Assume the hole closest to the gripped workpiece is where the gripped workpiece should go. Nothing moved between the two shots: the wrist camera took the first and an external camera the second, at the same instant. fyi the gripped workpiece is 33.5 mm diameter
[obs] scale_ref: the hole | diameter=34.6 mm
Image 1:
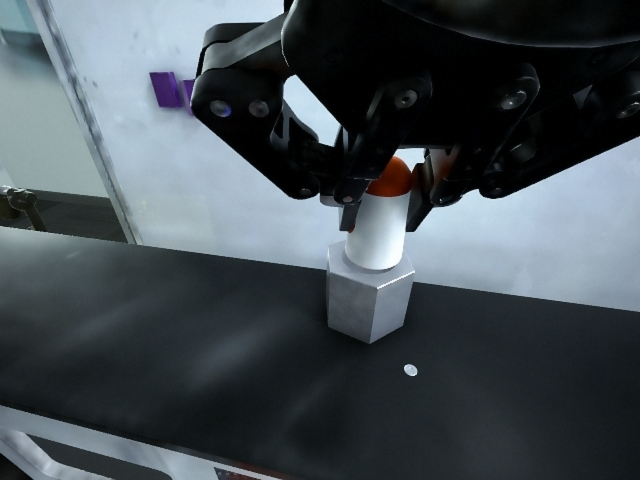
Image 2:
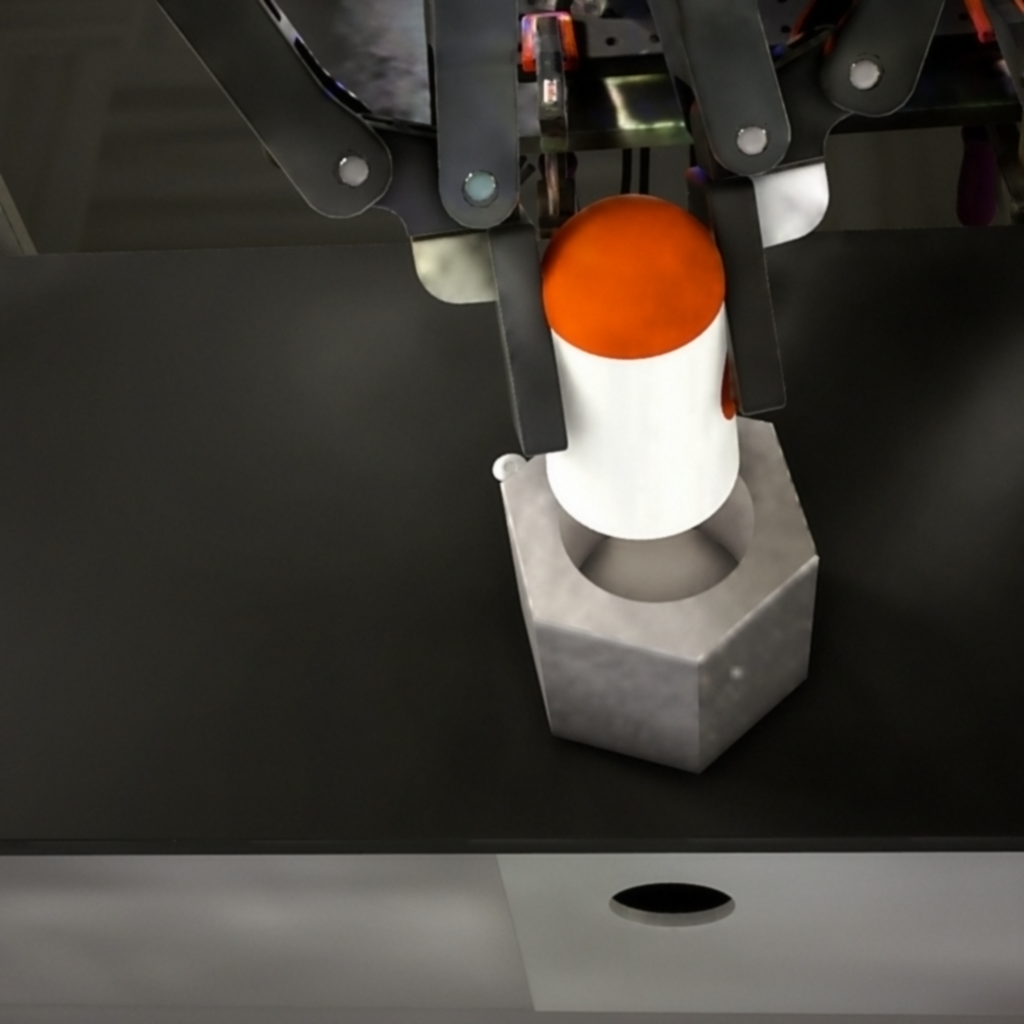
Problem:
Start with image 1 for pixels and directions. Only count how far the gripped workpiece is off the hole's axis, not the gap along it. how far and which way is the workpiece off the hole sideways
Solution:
2.1 mm right

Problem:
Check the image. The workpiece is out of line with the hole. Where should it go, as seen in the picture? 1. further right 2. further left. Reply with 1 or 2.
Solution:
2

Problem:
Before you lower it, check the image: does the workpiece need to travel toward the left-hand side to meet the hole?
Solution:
Yes

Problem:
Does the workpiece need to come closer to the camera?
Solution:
No.

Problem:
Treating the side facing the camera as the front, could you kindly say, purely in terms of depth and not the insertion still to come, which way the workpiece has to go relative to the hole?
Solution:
Toward the back

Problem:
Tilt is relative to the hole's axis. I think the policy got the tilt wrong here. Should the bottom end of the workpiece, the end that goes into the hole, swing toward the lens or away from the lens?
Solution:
toward

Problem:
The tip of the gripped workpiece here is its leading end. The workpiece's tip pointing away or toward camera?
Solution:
away
